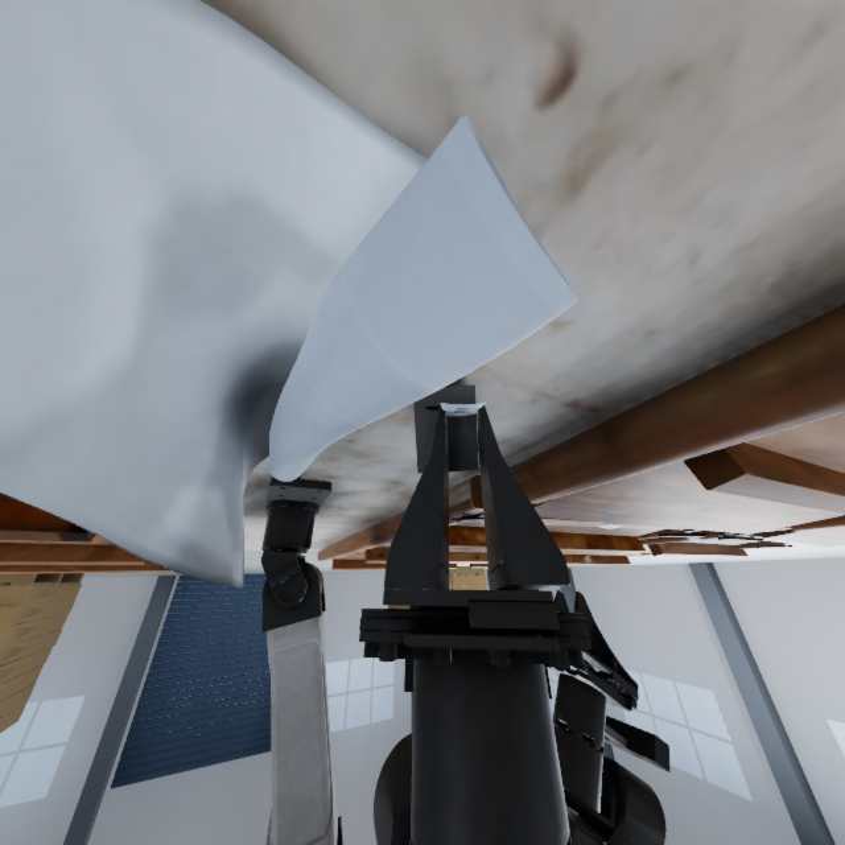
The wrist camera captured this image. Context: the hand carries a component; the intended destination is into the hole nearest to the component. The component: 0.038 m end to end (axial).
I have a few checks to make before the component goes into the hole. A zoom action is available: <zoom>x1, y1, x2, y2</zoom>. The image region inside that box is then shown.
<zoom>380, 370, 520, 510</zoom>
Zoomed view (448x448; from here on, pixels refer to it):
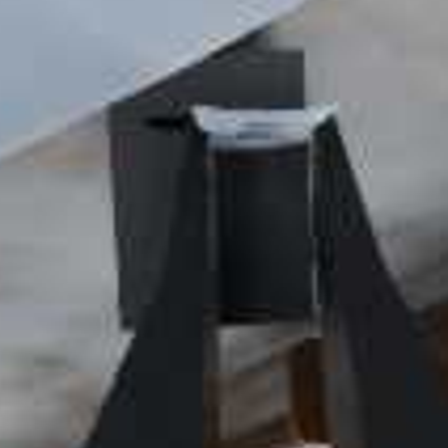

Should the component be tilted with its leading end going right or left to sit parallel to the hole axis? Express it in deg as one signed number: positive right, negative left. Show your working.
Leading end at (257, 145)
30 mm back along its center line: (267, 119)
If it were straight, that would be at (277, 154)
The difference has a component of 9.6 px left
At about 7.21 px/mm, that's 9.6 / 7.21 = 1.3 mm
Its tail end leans asin(1.3 / 30) = 2° that way, so its leading end points right
Final answer: -2

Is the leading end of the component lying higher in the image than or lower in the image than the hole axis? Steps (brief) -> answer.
Leading end at (257, 145), hole at (199, 122)
Gap along the axis ≈ 0.9 mm
Pushed straight in, it lands at (257, 145)
Its miss has a component of 22.8 px toward the bottom of the picture
Scale that way ≈ 5.8 px/mm
Offset = 22.8 / 5.8 = 3.9 mm
Final answer: lower

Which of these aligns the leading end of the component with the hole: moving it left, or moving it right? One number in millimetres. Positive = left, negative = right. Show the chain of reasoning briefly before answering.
Leading end at (257, 145), hole at (199, 122)
Gap along the axis ≈ 0.9 mm
Pushed straight in, it lands at (257, 145)
Its miss has a component of 57.6 px right
Scale that way ≈ 5.82 px/mm
Offset = 57.6 / 5.82 = 9.9 mm
Final answer: 9.9

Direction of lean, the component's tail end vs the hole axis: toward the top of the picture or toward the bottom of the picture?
up

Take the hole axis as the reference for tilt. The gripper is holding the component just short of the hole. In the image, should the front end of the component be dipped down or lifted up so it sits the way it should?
up

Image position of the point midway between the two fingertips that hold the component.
(265, 132)

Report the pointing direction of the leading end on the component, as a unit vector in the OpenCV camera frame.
[0.08, 0.10, 0.99]
